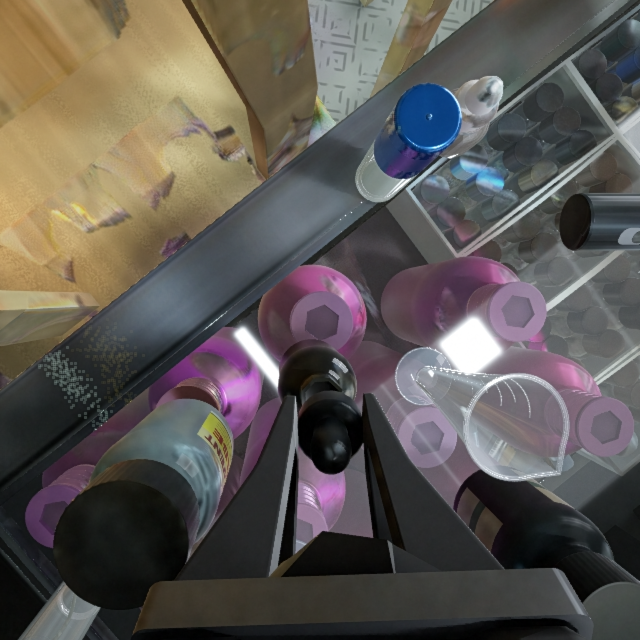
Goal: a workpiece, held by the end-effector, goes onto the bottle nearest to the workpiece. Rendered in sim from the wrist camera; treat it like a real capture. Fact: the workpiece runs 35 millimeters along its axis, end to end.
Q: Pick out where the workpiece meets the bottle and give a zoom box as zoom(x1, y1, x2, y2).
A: zoom(280, 350, 410, 480)
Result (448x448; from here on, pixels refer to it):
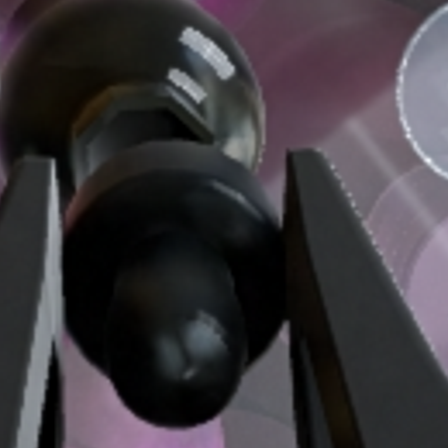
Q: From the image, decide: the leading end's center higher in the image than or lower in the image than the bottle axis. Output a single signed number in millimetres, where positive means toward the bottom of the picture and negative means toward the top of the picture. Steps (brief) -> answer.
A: Leading end at (171,245), bottle at (145,165)
Gap along the axis ≈ 28.9 mm
Pushed straight on, it lands at (147,184)
Its miss has a component of 18.9 px toward the bottom of the picture
Scale that way ≈ 8.63 px/mm
Offset = 18.9 / 8.63 = 2.2 mm
=> 2.2
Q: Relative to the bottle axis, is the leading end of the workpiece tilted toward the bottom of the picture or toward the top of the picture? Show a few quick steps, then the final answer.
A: Leading end at (171,245)
30 mm back along its center line: (176,358)
If it were straight, that would be at (207,335)
The difference has a component of 22.9 px toward the bottom of the picture
At about 12.13 px/mm, that's 22.9 / 12.13 = 1.9 mm
Its back end leans asin(1.9 / 30) = 4° that way, so its leading end points toward the top of the picture
=> Up
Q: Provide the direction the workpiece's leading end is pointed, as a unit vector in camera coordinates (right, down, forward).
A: [0.01, -0.11, 0.99]
